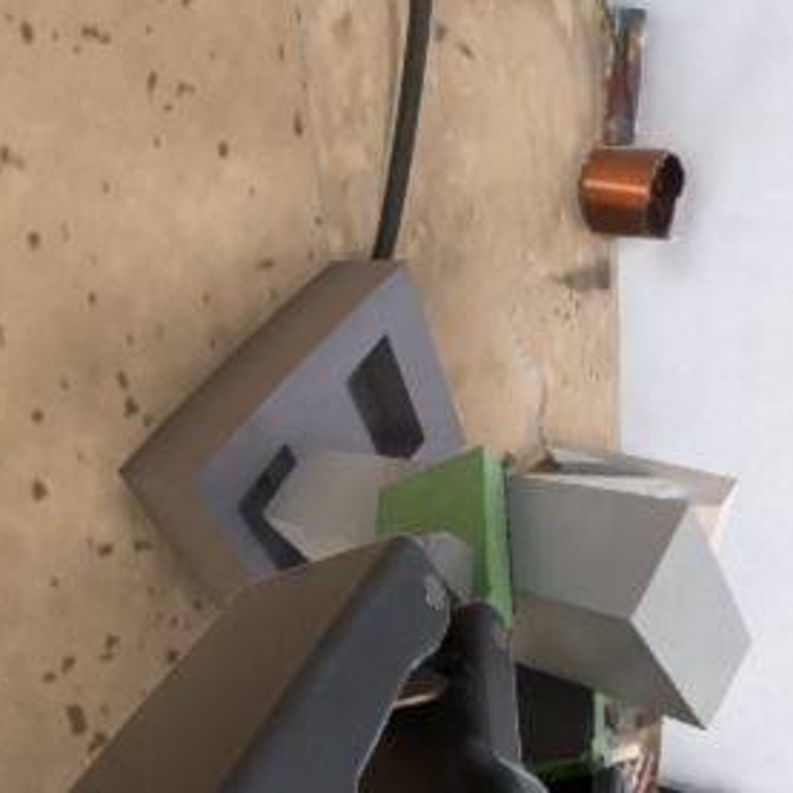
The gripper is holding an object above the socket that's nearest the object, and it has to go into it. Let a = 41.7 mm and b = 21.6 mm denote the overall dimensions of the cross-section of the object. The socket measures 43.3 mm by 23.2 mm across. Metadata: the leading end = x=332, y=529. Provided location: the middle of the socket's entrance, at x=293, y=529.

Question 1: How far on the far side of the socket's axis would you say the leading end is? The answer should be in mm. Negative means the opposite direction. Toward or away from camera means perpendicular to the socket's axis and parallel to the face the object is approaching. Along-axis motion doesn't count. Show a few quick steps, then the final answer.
Leading end at x=332, y=529, socket at x=293, y=529
Gap along the axis ≈ 11.1 mm
Pushed straight in, it lands at x=302, y=522
Its miss has a component of 6.8 px away from the camera
Scale that way ≈ 2.4 px/mm
Offset = 6.8 / 2.4 = 2.8 mm
So: 2.8
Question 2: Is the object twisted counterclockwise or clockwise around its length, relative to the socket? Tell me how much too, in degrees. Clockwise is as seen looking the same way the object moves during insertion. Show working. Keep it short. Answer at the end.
Across its leading end, its midline runs from x=308, y=561 to x=355, y=498
Matched to the socket, that would run from x=305, y=557 to x=358, y=502
So it's rolled about 8° counterclockwise
So: 8° counterclockwise
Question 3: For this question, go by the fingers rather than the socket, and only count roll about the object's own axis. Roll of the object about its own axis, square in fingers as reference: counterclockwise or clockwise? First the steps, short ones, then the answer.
Across its leading end, its midline runs from x=308, y=561 to x=355, y=498
Square in the fingers, that would run from x=307, y=560 to x=357, y=500
So it's rolled about 3° counterclockwise
So: Counterclockwise
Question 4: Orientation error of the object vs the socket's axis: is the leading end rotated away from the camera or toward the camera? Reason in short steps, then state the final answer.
If it were straight, the object would be seen about 51° from end-on
It's seen about 35° from end-on
Its tail end leans 51 - 35 = 16° toward the camera, so its leading end points away from the camera
So: Away
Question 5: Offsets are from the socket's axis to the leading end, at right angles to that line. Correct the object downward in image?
Yes
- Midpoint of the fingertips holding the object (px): x=510, y=552
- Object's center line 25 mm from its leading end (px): x=389, y=545
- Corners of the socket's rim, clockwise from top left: x=286, y=441, x=344, y=550, x=301, y=609, x=233, y=503
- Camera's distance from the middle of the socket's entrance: 21.1 cm
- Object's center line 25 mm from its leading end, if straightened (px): x=408, y=547
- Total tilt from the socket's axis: 17°
